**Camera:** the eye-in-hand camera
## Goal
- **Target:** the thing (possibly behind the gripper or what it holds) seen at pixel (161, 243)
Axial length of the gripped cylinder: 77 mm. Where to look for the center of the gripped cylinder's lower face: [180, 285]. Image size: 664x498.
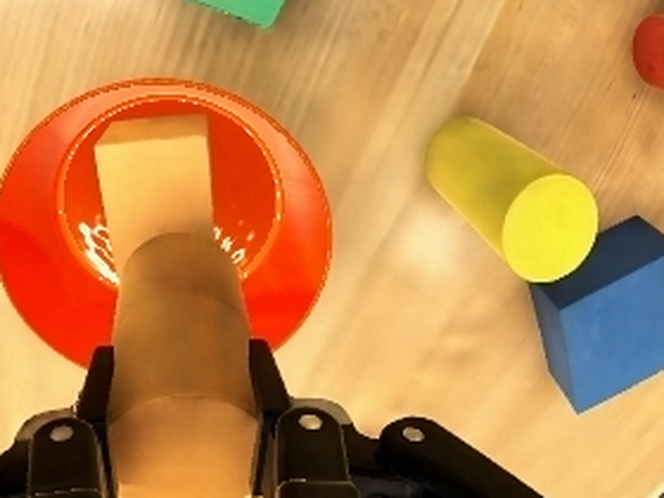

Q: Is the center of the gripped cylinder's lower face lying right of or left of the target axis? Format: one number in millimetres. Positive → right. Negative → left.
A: 8
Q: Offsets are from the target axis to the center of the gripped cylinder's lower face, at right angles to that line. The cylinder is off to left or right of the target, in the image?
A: Right
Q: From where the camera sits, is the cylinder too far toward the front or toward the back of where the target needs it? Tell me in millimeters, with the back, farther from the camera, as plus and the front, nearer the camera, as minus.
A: +3 mm
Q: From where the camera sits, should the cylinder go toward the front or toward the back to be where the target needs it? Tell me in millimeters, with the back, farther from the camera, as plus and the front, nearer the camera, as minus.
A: -3 mm
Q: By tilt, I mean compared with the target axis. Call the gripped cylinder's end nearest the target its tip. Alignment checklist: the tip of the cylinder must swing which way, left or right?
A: right
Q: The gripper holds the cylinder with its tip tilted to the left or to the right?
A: The tip is tilted to the left.
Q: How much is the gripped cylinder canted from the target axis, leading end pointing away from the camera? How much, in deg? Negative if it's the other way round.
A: 0.7
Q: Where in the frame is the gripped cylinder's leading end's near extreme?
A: [188, 231]
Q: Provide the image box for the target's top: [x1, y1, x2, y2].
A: [92, 135, 221, 334]
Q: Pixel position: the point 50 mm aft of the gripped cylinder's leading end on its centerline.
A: [184, 383]
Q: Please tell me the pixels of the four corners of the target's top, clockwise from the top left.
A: [92, 146], [206, 135], [221, 328], [126, 334]
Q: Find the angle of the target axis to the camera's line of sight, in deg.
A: 25.0°
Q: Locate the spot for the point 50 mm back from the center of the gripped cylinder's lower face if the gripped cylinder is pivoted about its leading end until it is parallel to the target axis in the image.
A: [171, 383]
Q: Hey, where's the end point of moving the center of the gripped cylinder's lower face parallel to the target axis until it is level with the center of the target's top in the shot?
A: [183, 253]
